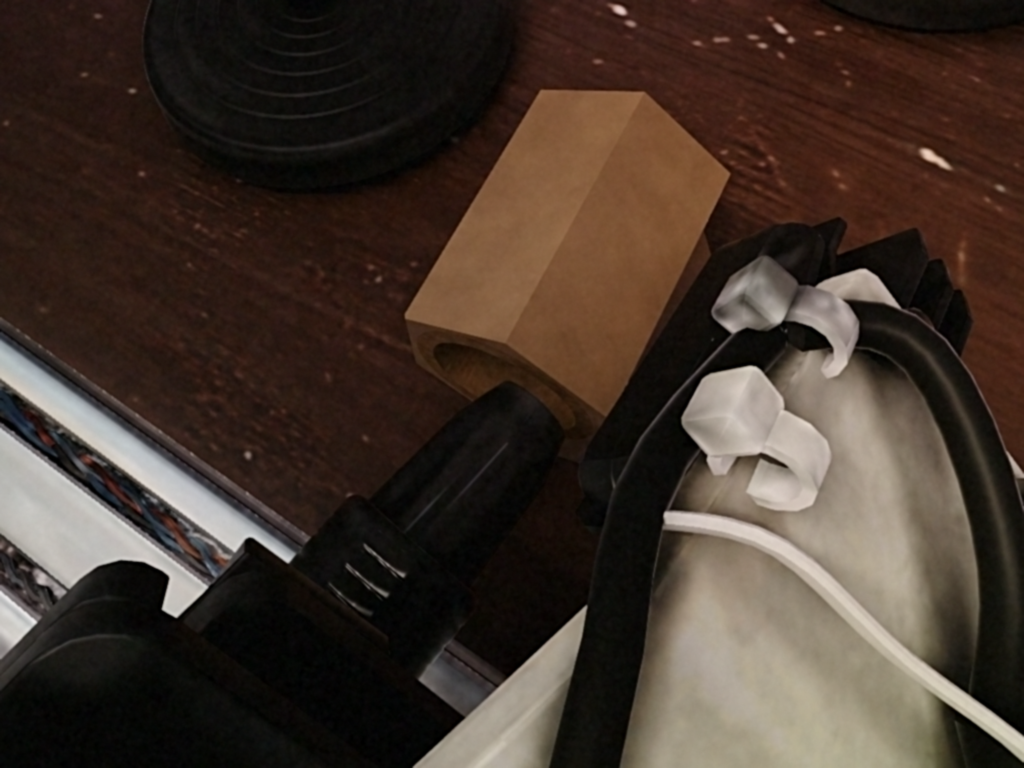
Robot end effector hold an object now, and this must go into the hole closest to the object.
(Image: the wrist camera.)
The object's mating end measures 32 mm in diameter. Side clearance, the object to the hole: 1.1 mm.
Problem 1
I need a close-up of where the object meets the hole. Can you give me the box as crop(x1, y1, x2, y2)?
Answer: crop(290, 188, 870, 768)
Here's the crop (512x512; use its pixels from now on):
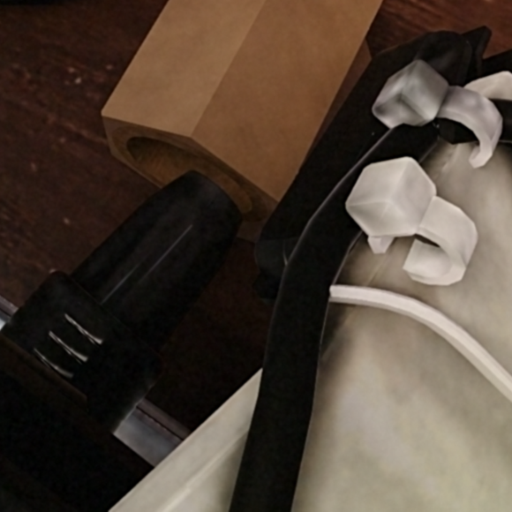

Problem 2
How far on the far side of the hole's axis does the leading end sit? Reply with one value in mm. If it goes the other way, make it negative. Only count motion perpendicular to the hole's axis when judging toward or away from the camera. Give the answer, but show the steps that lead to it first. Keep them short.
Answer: Leading end at (218, 193), hole at (188, 176)
Gap along the axis ≈ 4.5 mm
Pushed straight in, it lands at (227, 176)
Its miss has a component of 18.4 px to the near side
Scale that way ≈ 1.28 px/mm
Offset = 18.4 / 1.28 = 14.4 mm
Answer: -14.4

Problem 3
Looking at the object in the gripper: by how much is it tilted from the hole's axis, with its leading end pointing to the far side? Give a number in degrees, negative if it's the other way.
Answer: -5

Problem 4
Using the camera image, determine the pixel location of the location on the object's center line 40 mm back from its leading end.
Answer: (97, 334)

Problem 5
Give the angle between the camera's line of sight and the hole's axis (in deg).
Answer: 73 deg

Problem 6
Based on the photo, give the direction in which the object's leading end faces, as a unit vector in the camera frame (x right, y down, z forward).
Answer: [0.64, -0.74, 0.20]

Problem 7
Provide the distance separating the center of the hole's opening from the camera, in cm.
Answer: 18.0 cm

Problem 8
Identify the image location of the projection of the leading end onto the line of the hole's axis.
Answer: (179, 192)
